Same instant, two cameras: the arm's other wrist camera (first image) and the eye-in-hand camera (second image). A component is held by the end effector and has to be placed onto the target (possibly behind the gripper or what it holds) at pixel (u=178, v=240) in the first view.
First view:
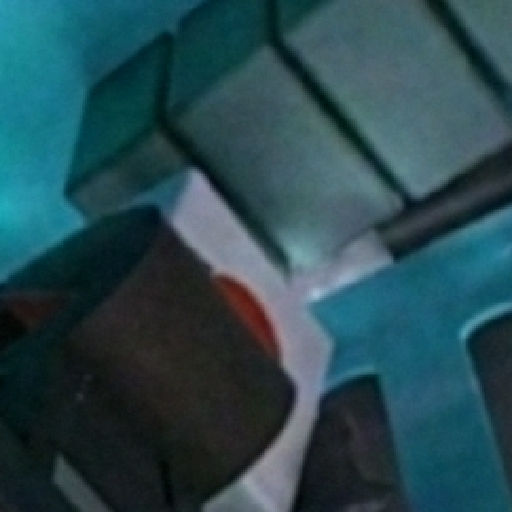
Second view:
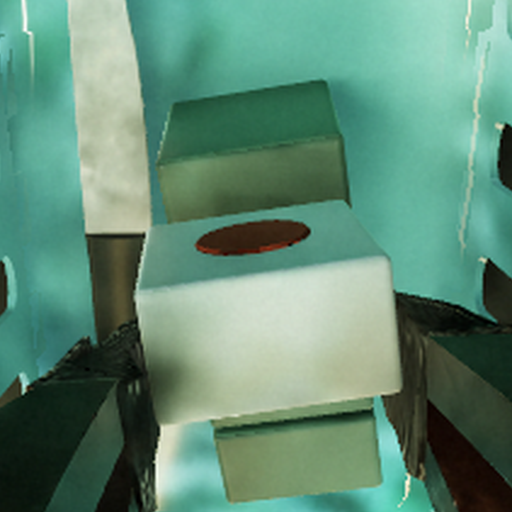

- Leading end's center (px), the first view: (213, 282)
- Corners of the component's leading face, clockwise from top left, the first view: (89, 223), (195, 162), (336, 341), (229, 390)
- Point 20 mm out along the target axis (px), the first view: (171, 310)
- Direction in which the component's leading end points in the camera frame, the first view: [0.25, -0.59, 0.77]
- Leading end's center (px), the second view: (252, 267)
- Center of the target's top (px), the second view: (255, 197)
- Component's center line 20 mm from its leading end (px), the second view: (261, 301)
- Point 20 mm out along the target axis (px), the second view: (256, 241)
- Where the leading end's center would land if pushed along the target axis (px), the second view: (252, 228)
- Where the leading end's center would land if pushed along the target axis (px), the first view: (216, 225)
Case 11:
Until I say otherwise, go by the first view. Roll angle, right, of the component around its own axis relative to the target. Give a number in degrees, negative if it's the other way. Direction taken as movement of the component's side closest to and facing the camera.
2
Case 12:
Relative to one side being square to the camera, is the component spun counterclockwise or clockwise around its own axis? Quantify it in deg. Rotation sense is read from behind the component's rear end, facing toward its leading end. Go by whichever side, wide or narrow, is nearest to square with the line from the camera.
Clockwise, 35 degrees
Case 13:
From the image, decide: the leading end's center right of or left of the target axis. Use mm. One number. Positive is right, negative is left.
6
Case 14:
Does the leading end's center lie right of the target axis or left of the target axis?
Right
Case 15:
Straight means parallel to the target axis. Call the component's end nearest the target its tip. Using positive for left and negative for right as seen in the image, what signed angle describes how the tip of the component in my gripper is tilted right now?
-11°
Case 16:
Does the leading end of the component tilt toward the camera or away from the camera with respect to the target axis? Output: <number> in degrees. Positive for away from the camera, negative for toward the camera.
-3
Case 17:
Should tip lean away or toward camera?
away
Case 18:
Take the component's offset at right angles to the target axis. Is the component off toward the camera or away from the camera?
toward the camera
